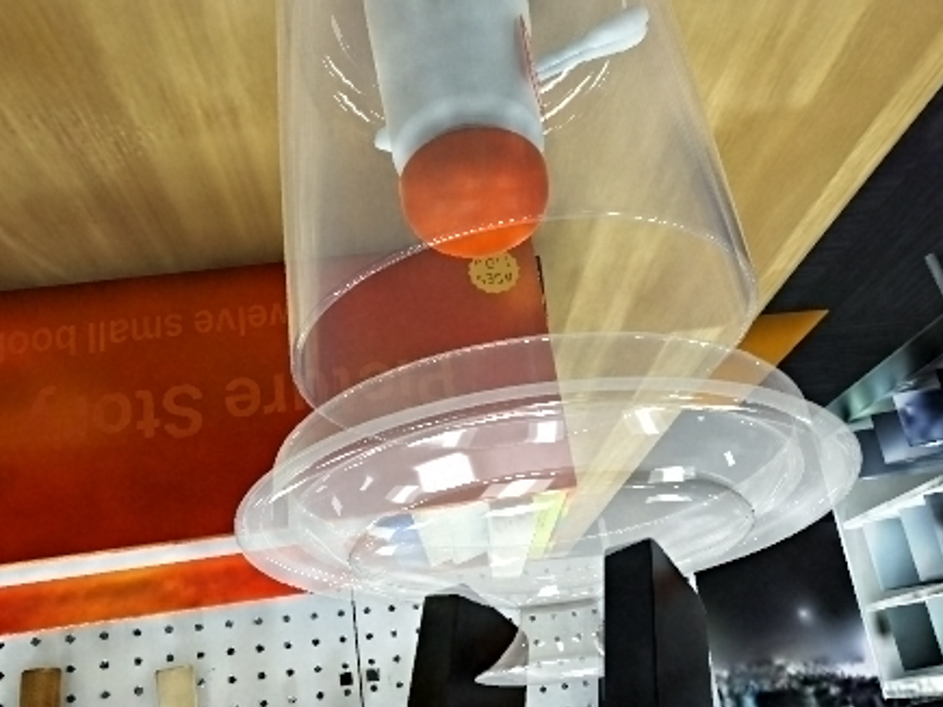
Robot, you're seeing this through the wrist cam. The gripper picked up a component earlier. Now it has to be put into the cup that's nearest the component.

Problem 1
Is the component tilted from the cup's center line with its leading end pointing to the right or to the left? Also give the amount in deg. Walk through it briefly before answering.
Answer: Leading end at (540, 473)
30 mm back along its center line: (563, 655)
If it were straight, that would be at (572, 655)
The difference has a component of 8.1 px to the left
At about 6.53 px/mm, that's 8.1 / 6.53 = 1.2 mm
Its back end leans asin(1.2 / 30) = 2° that way, so its leading end points to the right
Answer: Right, 2°
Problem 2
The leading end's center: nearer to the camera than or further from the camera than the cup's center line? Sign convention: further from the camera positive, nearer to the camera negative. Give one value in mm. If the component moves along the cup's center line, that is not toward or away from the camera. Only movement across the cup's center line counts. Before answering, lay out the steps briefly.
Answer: Leading end at (540, 473), cup at (527, 364)
Gap along the axis ≈ 28.3 mm
Pushed straight in, it lands at (514, 320)
Its miss has a component of 44.6 px nearer to the camera
Scale that way ≈ 2.58 px/mm
Offset = 44.6 / 2.58 = 17.3 mm
Answer: -17.3
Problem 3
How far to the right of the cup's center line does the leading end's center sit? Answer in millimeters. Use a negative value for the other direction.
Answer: -1.0
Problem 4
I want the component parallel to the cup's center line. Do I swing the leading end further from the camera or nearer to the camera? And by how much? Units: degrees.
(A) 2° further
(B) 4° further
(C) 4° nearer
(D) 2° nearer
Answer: C
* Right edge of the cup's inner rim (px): (746, 324)
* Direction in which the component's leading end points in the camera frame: [-0.11, -0.94, 0.32]
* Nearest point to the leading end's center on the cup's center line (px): (551, 499)
